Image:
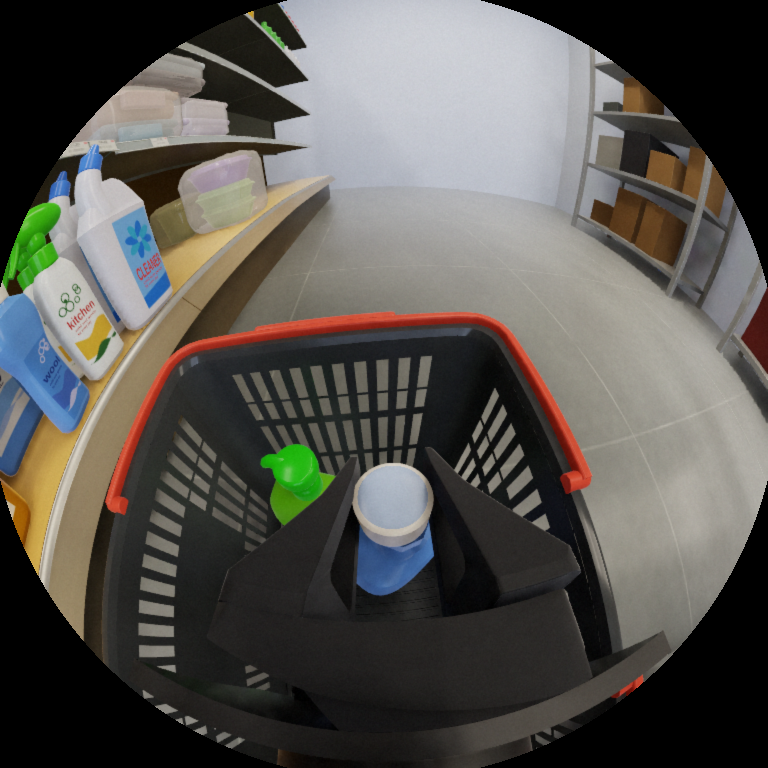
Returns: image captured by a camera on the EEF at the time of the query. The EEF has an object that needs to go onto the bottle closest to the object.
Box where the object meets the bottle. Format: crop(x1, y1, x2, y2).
crop(320, 460, 440, 580)
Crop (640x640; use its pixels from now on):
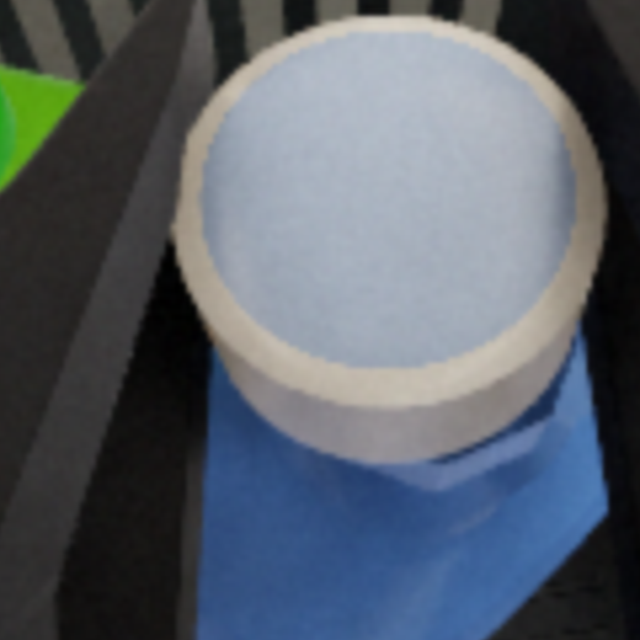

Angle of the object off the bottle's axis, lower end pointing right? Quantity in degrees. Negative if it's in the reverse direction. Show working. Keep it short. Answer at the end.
Lower end at (393, 289)
20 mm back along its center line: (387, 200)
If it were straight, that would be at (395, 214)
The difference has a component of 7.4 px left
At about 14.79 px/mm, that's 7.4 / 14.79 = 0.5 mm
Its top leans asin(0.5 / 20) = 1° that way, so its lower end points right
Final answer: +1

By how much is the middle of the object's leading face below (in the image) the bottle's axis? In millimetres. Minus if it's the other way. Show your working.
Lower end at (393, 289), bottle at (438, 321)
Gap along the axis ≈ 2.9 mm
Pushed straight on, it lands at (393, 298)
Its miss has a component of 23.5 px up in the image
Scale that way ≈ 11.47 px/mm
Offset = 23.5 / 11.47 = 2.0 mm
Final answer: -2.0

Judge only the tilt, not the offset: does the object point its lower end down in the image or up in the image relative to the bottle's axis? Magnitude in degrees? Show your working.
Lower end at (393, 289)
20 mm back along its center line: (387, 200)
If it were straight, that would be at (395, 214)
The difference has a component of 14.2 px up in the image
At about 13.61 px/mm, that's 14.2 / 13.61 = 1.0 mm
Its top leans asin(1.0 / 20) = 3° that way, so its lower end points down in the image
Final answer: Down, 3 deg

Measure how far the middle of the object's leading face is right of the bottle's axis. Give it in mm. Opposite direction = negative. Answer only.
-3.6

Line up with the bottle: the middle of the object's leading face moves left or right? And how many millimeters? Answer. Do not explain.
Right, 3.6 mm

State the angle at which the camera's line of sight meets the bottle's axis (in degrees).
14 deg

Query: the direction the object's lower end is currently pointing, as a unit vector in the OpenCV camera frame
[0.05, 0.71, 0.70]

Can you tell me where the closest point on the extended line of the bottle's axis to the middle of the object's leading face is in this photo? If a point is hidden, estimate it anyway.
(439, 312)
